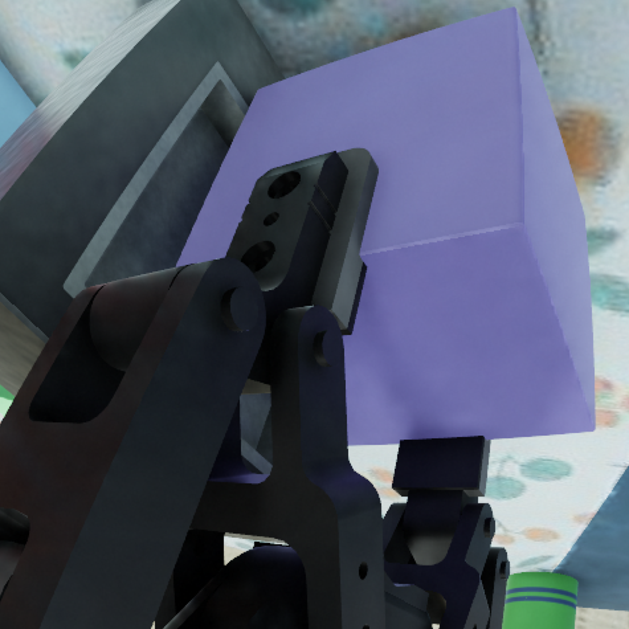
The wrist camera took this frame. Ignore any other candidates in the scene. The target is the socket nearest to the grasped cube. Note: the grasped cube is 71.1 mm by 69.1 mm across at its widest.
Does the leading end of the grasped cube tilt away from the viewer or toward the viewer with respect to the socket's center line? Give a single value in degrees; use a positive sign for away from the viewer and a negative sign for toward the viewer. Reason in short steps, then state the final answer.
Leading end at [293, 269]
50 mm back along its center line: [475, 234]
If it were straight, that would be at [475, 237]
The difference has a component of 0.4 px away from the viewer
At about 1.18 px/mm, that's 0.4 / 1.18 = 0.3 mm
Its back end leans asin(0.3 / 50) = 0° that way
Answer: 0

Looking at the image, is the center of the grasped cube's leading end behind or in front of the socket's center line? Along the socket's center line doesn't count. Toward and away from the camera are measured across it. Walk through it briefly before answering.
Leading end at [293, 269], socket at [247, 274]
Gap along the axis ≈ 2.2 mm
Pushed straight in, it lands at [286, 270]
Its miss has a component of 38.3 px away from the viewer
Scale that way ≈ 2.26 px/mm
Offset = 38.3 / 2.26 = 16.9 mm
Answer: Behind

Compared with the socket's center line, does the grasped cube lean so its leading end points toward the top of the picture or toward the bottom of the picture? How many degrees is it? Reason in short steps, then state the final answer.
Leading end at [293, 269]
50 mm back along its center line: [475, 234]
If it were straight, that would be at [475, 237]
The difference has a component of 2.4 px toward the top of the picture
At about 4.37 px/mm, that's 2.4 / 4.37 = 0.5 mm
Its back end leans asin(0.5 / 50) = 1° that way, so its leading end points toward the bottom of the picture
Answer: Down, 1°

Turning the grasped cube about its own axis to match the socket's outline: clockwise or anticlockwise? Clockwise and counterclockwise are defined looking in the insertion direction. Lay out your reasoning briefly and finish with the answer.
Across its leading end, its midline runs from [259, 383] to [320, 179]
Matched to the socket, that would run from [253, 378] to [324, 185]
So it's rolled about 4° anticlockwise
Answer: Clockwise
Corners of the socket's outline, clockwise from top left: [220, 78], [345, 268], [281, 473], [83, 285]
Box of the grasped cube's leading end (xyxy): [162, 88, 371, 447]
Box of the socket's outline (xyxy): [83, 78, 345, 473]
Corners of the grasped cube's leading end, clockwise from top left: [257, 88], [371, 255], [330, 447], [162, 293]
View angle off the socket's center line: 53°
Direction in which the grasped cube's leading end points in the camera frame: [-0.86, 0.14, 0.48]
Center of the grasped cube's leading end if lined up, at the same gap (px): [255, 273]
